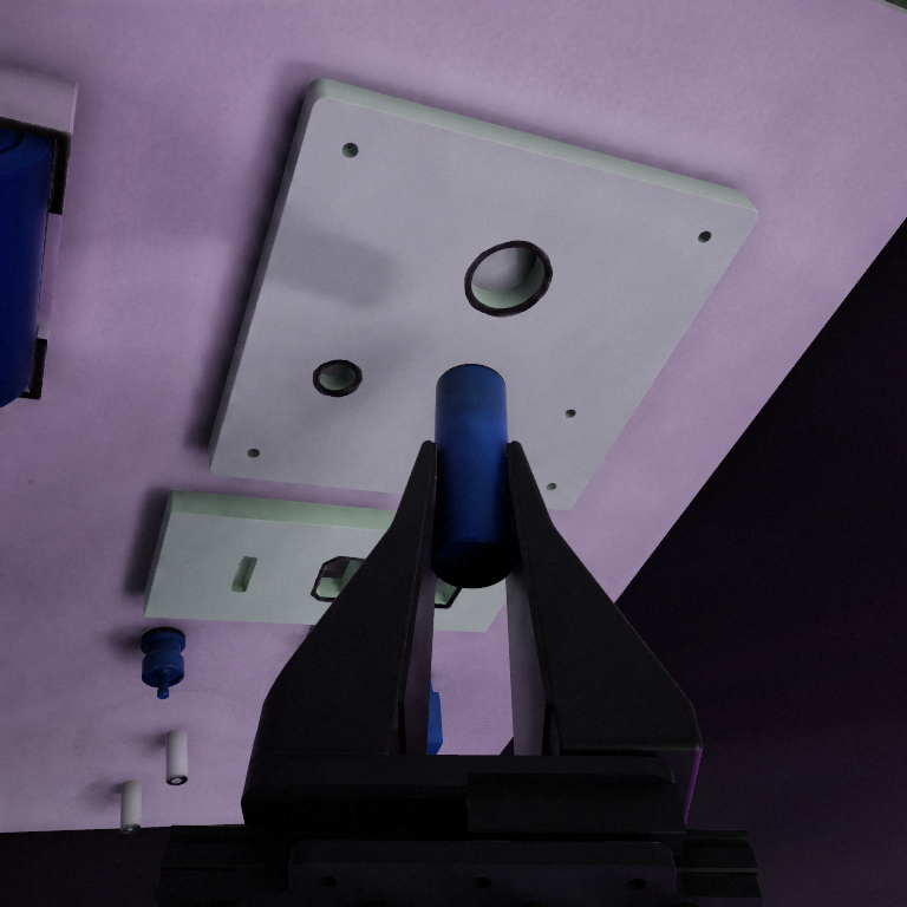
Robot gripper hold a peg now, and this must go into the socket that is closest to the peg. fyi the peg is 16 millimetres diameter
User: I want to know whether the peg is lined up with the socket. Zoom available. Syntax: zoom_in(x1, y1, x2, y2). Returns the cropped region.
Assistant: zoom_in(290, 160, 780, 650)
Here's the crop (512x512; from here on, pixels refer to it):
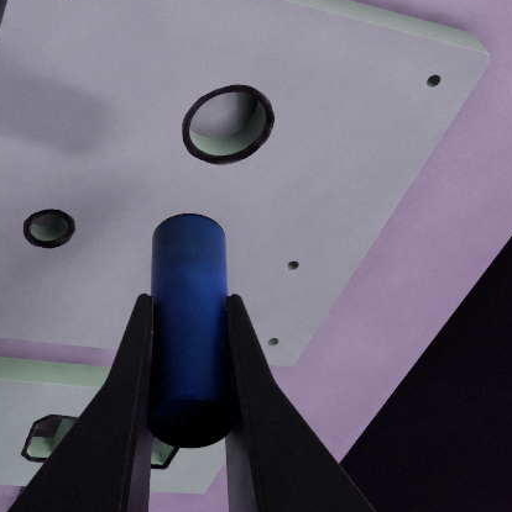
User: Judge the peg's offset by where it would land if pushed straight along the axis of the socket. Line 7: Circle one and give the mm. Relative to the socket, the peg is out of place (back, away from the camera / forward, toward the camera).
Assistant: Back, away from the camera, 4 mm
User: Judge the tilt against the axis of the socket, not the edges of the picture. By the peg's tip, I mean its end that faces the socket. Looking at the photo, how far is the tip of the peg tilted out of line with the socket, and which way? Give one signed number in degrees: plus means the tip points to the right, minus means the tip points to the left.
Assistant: 11.6°
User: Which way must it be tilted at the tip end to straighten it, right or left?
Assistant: left
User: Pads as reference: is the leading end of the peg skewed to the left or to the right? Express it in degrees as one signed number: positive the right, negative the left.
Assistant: 0.0
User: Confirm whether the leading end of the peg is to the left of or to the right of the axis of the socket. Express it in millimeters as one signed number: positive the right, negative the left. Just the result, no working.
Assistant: -17
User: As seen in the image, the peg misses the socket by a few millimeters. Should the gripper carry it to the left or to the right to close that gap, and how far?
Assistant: To the right, 17 mm
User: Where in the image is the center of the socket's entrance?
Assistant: (228, 125)
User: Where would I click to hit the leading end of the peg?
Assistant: (189, 239)
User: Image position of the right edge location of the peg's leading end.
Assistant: (224, 231)
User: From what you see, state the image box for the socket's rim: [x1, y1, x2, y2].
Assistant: [189, 92, 265, 157]
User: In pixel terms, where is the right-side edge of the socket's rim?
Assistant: (265, 111)
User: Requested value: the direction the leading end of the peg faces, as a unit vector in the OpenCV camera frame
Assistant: [0.01, -0.73, 0.69]
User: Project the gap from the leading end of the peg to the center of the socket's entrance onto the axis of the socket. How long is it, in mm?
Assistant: 26 mm
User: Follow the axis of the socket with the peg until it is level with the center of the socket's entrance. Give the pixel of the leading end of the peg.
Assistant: (165, 165)
